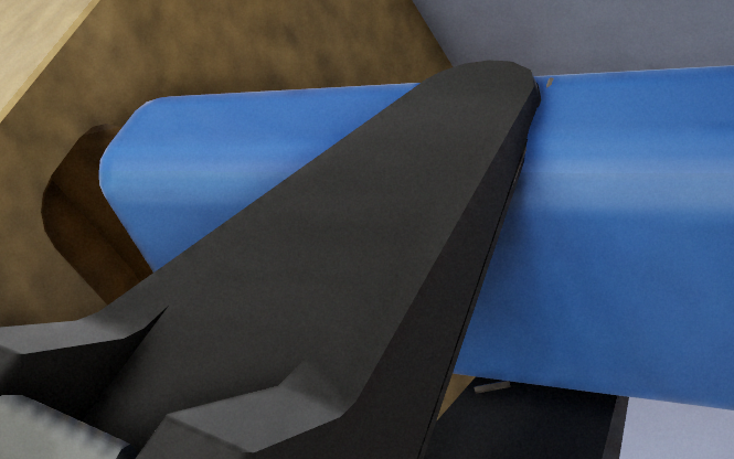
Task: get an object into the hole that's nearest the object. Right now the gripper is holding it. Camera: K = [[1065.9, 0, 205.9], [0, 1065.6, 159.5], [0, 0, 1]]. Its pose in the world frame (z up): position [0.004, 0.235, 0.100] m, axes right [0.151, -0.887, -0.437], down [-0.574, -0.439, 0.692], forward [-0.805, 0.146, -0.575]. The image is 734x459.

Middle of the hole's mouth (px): (152, 255)
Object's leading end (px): (162, 223)
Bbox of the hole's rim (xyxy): [41, 125, 245, 383]
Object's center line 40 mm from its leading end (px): (630, 244)
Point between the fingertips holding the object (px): (555, 182)
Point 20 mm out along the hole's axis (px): (329, 237)
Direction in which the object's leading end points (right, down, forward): [-0.78, 0.00, 0.63]
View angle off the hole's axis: 42°
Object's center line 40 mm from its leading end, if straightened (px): (600, 164)
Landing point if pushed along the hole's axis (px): (150, 224)

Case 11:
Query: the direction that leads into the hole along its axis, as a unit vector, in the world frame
[-0.74, 0.67, 0.00]

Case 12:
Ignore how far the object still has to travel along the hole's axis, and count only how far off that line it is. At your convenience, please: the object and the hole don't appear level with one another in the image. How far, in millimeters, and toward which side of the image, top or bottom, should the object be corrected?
Toward the bottom, 3 mm

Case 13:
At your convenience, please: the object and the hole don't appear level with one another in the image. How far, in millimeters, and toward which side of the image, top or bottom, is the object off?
Toward the top, 3 mm

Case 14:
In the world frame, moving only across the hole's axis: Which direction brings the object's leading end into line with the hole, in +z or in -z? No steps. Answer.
+z

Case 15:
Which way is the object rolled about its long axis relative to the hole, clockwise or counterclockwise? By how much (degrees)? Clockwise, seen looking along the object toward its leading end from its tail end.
Clockwise, 1°

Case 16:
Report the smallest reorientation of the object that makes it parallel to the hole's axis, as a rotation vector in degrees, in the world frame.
[1, 1, 9]

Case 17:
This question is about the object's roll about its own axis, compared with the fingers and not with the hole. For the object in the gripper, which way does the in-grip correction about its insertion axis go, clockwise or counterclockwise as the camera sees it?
counterclockwise

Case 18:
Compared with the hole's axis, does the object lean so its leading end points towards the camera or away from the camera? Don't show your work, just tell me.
Towards

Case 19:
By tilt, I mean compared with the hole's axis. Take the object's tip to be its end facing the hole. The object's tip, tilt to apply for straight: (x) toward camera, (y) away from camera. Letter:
y

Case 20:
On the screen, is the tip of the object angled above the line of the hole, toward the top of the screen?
Yes

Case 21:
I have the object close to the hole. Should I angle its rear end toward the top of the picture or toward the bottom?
Top
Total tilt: 9°
